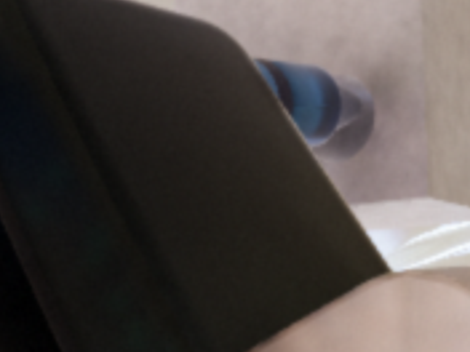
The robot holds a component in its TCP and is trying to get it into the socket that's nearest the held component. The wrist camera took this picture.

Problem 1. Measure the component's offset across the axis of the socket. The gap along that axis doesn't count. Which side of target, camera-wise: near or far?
Near.
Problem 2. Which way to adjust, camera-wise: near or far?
Far.
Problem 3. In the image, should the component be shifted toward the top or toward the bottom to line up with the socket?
Toward the bottom
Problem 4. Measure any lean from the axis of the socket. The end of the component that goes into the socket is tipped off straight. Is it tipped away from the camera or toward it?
away
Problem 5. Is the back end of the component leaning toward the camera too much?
Yes
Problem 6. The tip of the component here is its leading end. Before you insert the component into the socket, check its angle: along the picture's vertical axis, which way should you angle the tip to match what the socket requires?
Down
